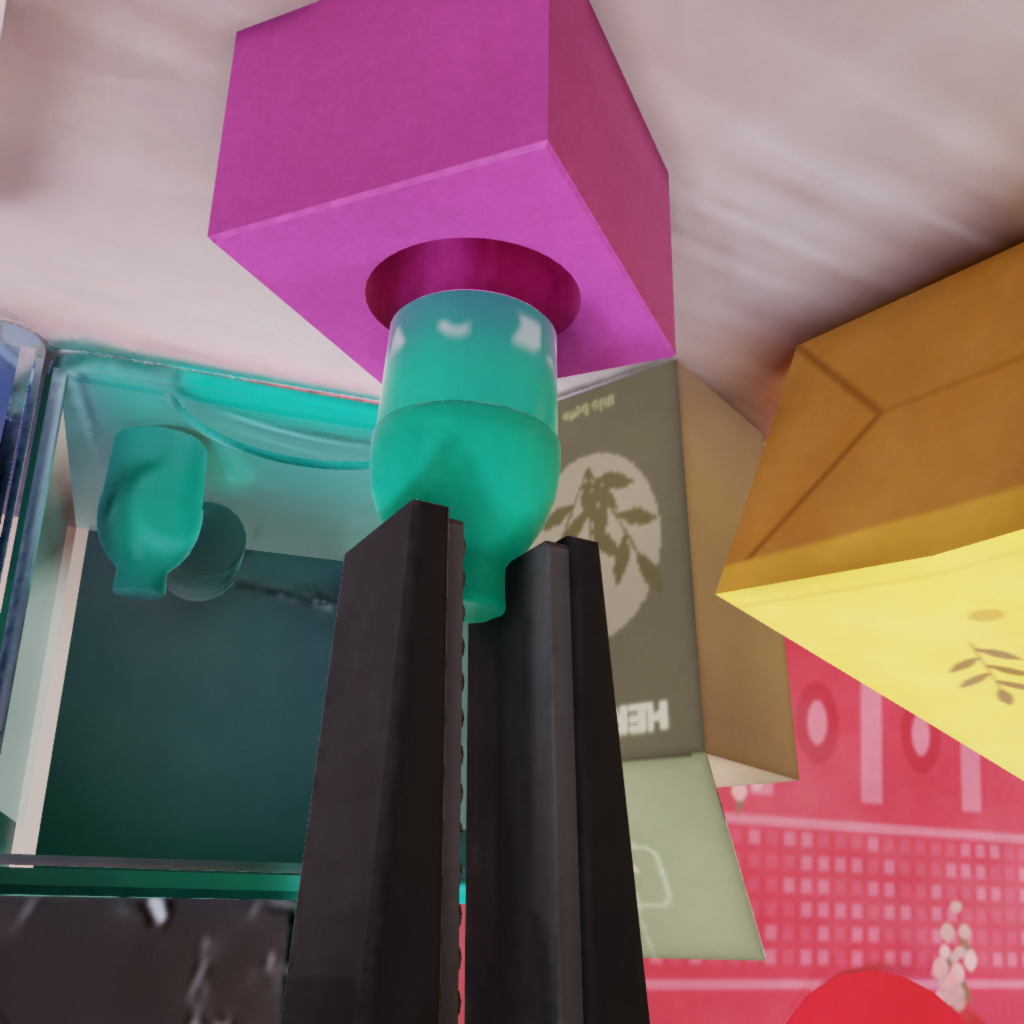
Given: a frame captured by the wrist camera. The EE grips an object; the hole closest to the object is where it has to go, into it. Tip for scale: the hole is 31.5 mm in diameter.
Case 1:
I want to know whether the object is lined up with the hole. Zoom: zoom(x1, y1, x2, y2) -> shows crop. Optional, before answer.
zoom(270, 120, 690, 540)
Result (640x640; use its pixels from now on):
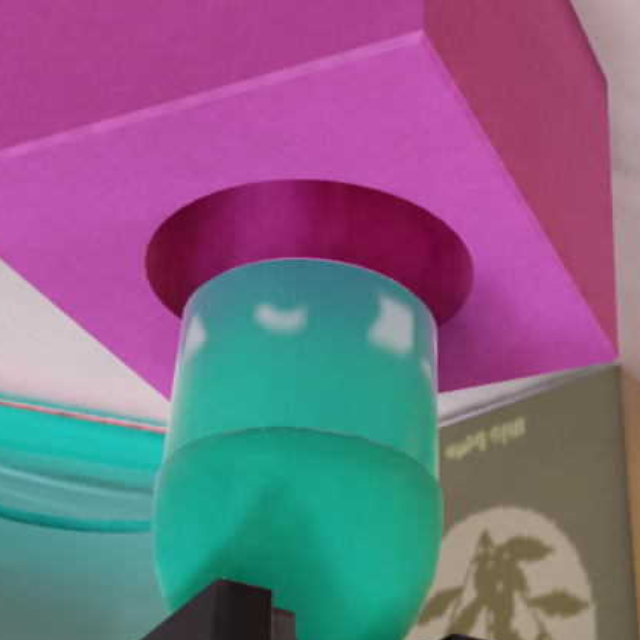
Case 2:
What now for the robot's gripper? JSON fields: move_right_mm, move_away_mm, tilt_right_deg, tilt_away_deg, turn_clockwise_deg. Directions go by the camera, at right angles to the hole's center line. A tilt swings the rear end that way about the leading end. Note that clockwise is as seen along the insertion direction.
{"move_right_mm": -0.2, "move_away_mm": 2.8, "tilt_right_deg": 1, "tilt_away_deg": 0, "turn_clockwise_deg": 0}
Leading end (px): [310, 322]
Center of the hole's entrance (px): [309, 276]
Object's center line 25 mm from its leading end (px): [294, 572]
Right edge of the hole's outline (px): [473, 284]
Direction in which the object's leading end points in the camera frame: [0.04, -0.94, 0.35]
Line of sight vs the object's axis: 60°
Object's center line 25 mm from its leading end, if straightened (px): [301, 572]
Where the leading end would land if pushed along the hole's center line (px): [312, 261]
